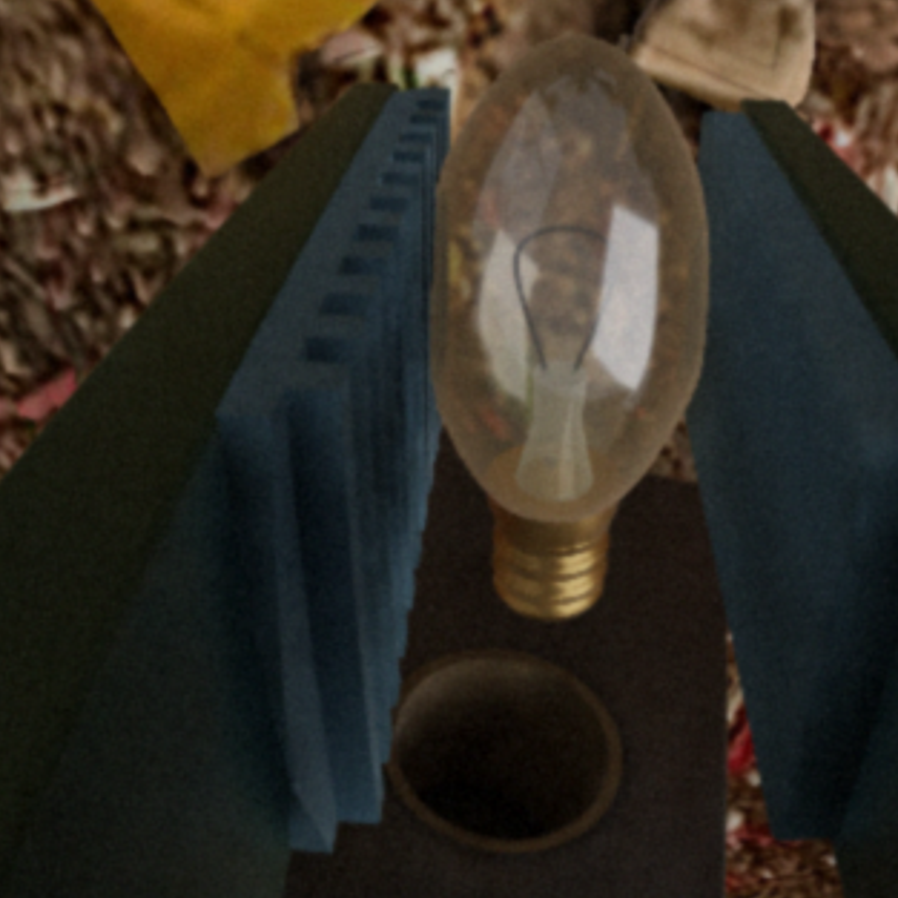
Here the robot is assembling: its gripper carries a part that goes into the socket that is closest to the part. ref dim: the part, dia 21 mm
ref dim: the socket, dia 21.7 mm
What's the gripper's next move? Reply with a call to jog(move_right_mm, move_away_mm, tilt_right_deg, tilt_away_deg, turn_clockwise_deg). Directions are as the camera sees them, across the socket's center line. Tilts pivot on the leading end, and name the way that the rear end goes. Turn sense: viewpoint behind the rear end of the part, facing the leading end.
jog(0.1, 0.3, 10, -7, 0)
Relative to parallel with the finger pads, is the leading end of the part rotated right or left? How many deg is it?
left, 1°
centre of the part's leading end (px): x=547, y=606
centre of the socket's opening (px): x=503, y=745
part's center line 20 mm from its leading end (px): x=558, y=407
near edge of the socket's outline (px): x=474, y=834
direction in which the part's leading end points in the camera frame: [-0.07, 0.92, 0.37]
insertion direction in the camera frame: [-0.22, 0.84, 0.50]
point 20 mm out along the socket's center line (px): x=539, y=631
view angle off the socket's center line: 32°
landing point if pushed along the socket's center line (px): x=502, y=746
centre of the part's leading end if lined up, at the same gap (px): x=548, y=604
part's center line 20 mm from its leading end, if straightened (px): x=599, y=438
